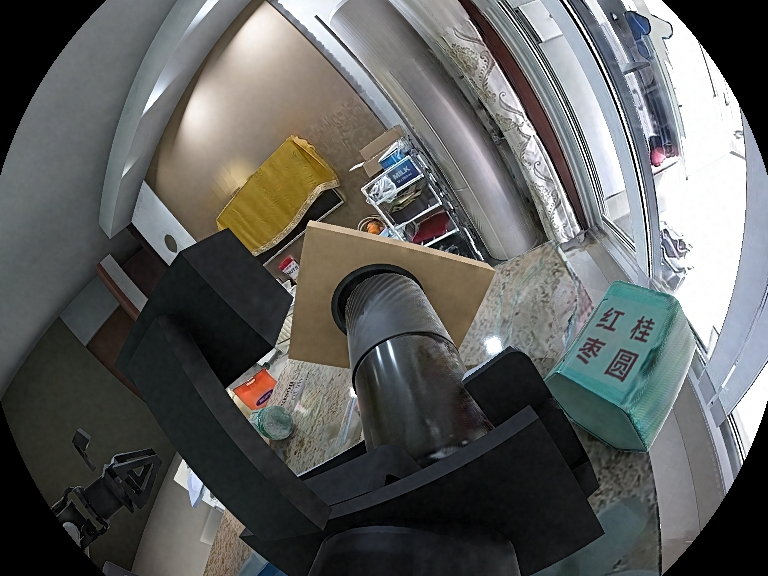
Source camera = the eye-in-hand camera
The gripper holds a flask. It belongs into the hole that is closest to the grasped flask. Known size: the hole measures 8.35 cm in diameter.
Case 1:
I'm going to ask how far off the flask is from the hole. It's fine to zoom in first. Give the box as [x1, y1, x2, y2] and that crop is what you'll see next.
[210, 256, 530, 576]
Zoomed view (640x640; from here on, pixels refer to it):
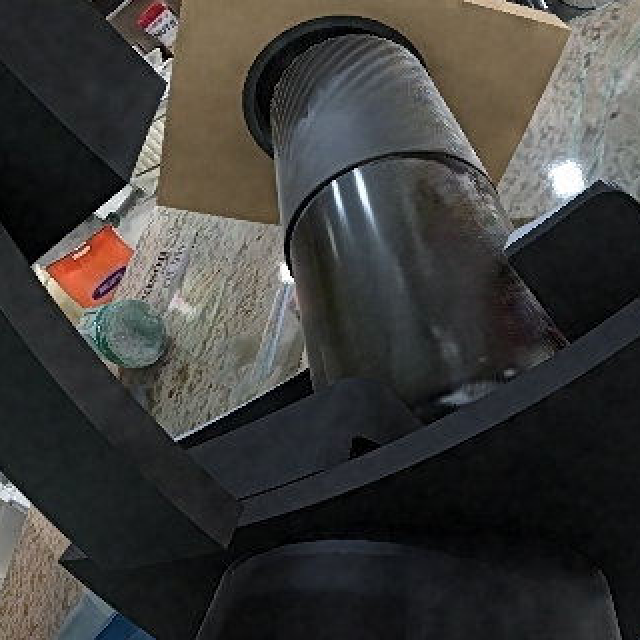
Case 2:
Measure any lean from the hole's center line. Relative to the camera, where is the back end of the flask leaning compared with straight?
Toward the camera
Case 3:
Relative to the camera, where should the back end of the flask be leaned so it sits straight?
Away from the camera
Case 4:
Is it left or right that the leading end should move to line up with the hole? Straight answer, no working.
Left
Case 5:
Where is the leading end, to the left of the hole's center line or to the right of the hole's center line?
Right
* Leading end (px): [353, 111]
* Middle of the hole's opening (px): [338, 103]
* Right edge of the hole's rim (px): [419, 86]
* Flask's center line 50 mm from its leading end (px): [373, 171]
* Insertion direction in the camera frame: [-0.11, -0.46, 0.88]
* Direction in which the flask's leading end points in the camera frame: [-0.15, -0.41, 0.90]
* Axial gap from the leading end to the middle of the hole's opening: 10.8 mm
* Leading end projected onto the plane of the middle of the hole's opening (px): [350, 99]
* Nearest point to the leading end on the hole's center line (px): [340, 115]
